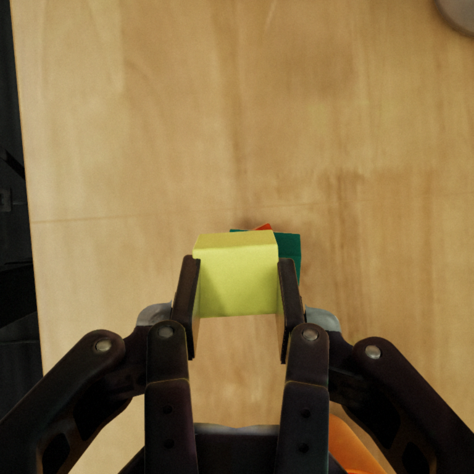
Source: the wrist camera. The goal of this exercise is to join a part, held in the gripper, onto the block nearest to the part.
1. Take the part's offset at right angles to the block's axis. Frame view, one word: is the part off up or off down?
up
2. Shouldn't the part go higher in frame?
No
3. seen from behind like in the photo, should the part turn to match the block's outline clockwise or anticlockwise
clockwise
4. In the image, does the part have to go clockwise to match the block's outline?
Yes.
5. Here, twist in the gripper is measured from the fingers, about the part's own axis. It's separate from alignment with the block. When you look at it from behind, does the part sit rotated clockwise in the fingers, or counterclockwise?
counterclockwise
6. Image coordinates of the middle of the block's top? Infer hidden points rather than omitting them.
(263, 269)
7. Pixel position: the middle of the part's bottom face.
(237, 264)
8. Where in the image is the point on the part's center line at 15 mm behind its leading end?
(237, 268)
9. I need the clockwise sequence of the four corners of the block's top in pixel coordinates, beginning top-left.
(227, 249), (302, 255), (299, 288), (225, 282)
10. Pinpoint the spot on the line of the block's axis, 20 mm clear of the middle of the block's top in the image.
(265, 274)
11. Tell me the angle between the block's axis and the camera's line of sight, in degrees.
7
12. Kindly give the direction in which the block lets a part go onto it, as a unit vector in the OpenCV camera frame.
[0.02, -0.05, 1.00]
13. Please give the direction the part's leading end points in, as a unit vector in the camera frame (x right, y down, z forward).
[0.01, -0.08, 1.00]
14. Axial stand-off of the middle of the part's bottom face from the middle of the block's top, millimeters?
Hard to tell when looking along the axis: roughly 7 to 29 mm. A look from the side would settle it.
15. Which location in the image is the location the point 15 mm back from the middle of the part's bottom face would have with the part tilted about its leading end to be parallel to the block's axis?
(237, 267)
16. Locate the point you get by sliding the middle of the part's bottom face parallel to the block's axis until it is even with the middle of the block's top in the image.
(238, 259)
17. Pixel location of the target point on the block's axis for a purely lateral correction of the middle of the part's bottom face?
(265, 274)
